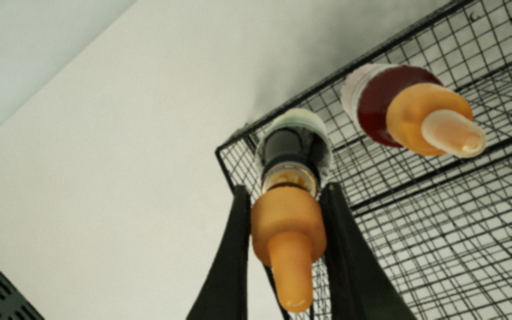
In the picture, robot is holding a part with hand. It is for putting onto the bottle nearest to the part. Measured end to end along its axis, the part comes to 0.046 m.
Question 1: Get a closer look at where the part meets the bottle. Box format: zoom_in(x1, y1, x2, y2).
zoom_in(180, 110, 390, 320)
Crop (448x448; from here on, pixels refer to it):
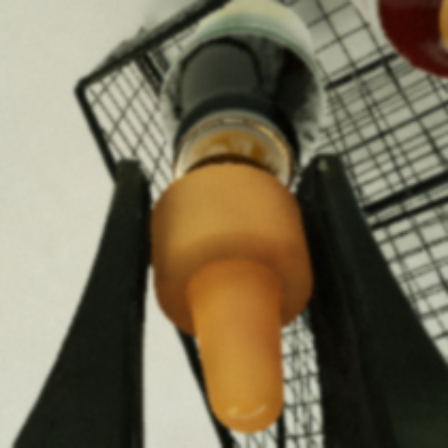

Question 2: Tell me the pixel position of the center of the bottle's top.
(229, 204)

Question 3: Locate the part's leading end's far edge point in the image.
(215, 278)

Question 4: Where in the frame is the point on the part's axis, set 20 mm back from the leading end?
(233, 294)

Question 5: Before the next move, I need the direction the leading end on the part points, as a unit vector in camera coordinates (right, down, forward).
[0.01, -0.49, 0.87]

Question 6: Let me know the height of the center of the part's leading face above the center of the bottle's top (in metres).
0.0096

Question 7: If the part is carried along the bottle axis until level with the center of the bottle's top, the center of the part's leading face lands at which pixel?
(227, 203)

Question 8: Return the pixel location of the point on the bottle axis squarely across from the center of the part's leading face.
(226, 225)

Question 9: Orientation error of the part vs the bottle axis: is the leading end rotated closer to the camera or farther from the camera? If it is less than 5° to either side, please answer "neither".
Closer

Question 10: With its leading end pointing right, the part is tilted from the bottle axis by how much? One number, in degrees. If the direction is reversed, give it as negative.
-9

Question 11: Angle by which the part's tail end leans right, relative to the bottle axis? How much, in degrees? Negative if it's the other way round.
9
